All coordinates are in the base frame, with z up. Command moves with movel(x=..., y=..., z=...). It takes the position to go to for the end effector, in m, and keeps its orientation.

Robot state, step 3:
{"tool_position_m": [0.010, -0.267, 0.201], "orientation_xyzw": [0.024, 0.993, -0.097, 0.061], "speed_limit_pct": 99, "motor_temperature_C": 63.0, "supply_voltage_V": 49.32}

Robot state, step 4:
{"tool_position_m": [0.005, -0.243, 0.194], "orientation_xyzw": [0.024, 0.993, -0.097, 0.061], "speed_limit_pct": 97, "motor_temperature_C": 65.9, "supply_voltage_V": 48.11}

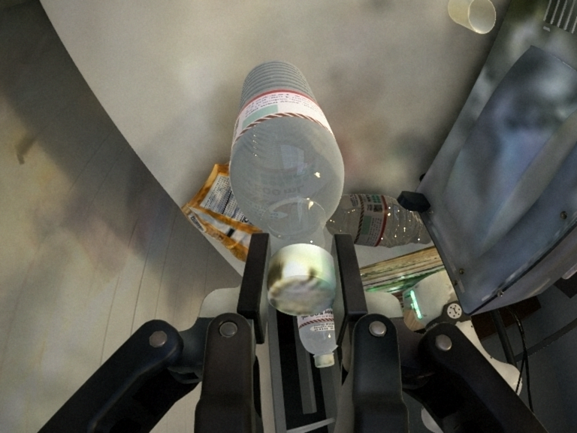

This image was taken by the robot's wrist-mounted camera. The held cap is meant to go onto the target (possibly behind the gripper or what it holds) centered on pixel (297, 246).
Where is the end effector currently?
[0.005, -0.243, 0.194]
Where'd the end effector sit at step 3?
[0.010, -0.267, 0.201]
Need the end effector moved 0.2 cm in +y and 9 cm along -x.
movel(x=-0.085, y=-0.241, z=0.194)
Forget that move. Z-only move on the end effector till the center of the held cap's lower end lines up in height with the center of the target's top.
movel(x=0.005, y=-0.243, z=0.183)
